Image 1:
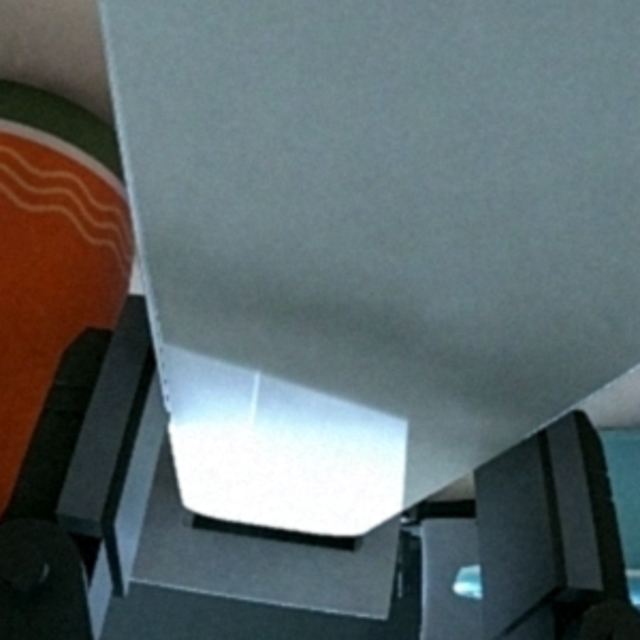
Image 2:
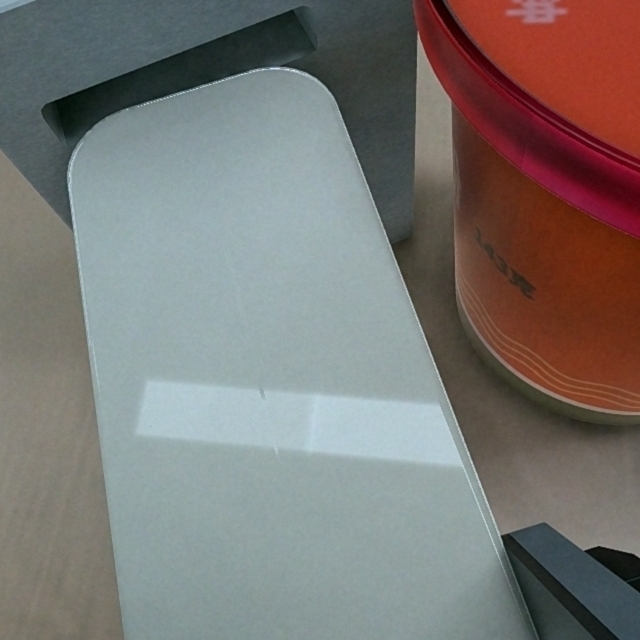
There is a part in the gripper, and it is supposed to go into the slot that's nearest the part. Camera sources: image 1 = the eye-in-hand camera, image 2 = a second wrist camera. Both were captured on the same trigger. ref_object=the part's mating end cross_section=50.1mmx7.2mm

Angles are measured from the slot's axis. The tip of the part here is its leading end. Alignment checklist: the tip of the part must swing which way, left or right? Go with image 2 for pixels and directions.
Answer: left
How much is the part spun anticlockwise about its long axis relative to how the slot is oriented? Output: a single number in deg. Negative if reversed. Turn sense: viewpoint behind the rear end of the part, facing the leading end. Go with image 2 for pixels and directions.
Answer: 1
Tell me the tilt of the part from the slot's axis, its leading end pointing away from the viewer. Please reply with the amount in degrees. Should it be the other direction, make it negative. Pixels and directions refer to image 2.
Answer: -3
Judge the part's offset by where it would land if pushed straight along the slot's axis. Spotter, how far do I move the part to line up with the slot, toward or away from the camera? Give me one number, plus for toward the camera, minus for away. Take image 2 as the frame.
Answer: +1.7 mm
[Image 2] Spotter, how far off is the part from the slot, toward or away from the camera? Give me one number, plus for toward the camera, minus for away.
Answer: -1.7 mm
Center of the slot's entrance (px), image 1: (271, 521)
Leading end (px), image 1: (273, 513)
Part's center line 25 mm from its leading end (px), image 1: (282, 498)
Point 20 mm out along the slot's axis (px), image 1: (269, 513)
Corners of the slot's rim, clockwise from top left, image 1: (183, 489), (366, 515), (361, 552), (177, 525)
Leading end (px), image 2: (192, 99)
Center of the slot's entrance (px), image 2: (185, 77)
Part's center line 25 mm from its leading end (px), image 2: (218, 204)
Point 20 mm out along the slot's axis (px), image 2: (215, 150)
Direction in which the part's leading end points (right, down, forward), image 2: [-0.27, -0.88, 0.40]
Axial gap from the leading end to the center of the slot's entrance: 4.2 mm
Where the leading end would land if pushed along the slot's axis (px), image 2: (186, 85)
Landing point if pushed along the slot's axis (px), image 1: (273, 515)
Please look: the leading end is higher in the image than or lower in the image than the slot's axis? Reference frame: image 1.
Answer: Higher
